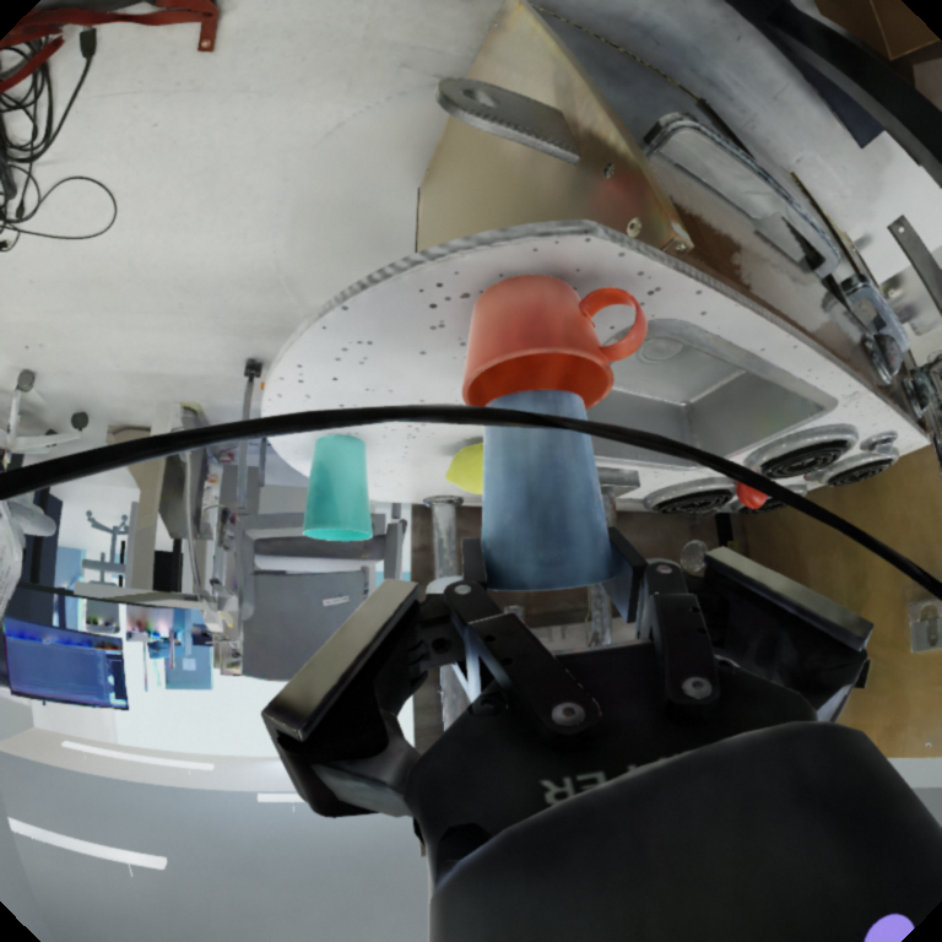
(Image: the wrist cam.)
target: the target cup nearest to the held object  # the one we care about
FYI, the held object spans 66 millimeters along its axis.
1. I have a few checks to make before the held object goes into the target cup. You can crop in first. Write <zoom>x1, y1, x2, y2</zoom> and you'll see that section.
<zoom>310, 300, 700, 690</zoom>
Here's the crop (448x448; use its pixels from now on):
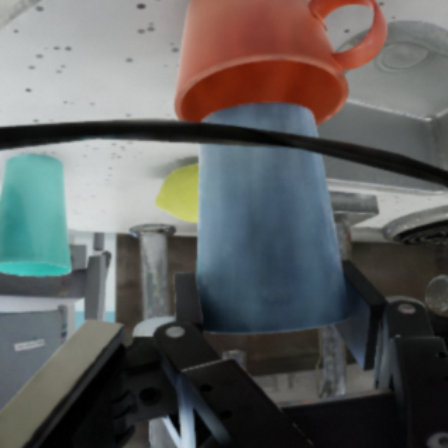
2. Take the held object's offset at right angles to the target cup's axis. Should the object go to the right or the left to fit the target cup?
It should go to the right.
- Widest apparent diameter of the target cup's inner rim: 162 px
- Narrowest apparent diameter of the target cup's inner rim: 75 px
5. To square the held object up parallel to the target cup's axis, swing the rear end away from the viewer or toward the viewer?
Toward
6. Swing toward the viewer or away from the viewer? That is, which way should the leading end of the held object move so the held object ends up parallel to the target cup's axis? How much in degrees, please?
Away, 10°
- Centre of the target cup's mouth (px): (262, 105)
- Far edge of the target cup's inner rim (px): (265, 137)
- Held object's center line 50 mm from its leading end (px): (269, 273)
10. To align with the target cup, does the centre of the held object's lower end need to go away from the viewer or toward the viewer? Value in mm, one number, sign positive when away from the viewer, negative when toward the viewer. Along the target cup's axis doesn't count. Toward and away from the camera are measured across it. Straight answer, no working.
0
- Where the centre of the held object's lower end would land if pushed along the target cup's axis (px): (254, 106)
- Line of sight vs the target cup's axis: 63°
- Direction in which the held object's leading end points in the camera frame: [-0.06, -0.99, 0.14]
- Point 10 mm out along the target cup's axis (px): (265, 132)
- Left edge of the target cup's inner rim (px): (182, 115)
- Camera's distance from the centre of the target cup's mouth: 16.9 cm
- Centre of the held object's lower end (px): (256, 119)
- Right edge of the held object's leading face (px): (313, 114)
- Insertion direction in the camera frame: [-0.05, -0.95, 0.31]
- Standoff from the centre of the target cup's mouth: 5 mm
